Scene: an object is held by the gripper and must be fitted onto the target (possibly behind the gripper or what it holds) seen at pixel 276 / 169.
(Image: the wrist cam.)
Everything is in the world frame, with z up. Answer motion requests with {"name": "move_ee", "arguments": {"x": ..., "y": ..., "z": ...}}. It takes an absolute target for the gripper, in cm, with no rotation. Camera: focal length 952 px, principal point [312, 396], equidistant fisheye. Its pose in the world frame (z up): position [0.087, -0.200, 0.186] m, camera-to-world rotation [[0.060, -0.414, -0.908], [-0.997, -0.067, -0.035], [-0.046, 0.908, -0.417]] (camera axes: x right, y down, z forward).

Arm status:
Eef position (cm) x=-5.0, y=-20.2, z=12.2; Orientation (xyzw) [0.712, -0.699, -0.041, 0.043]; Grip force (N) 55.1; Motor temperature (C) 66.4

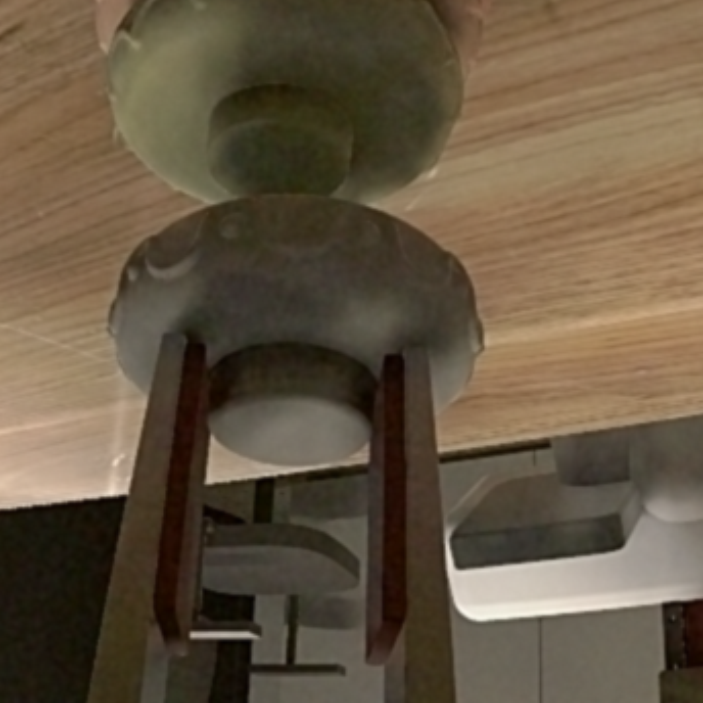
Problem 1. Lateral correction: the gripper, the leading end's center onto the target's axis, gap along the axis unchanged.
{"name": "move_ee", "arguments": {"x": -4.5, "y": -19.7, "z": 12.2}}
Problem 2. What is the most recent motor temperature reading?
66.4 C
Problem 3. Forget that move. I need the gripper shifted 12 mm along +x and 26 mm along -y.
{"name": "move_ee", "arguments": {"x": -3.8, "y": -22.8, "z": 12.2}}
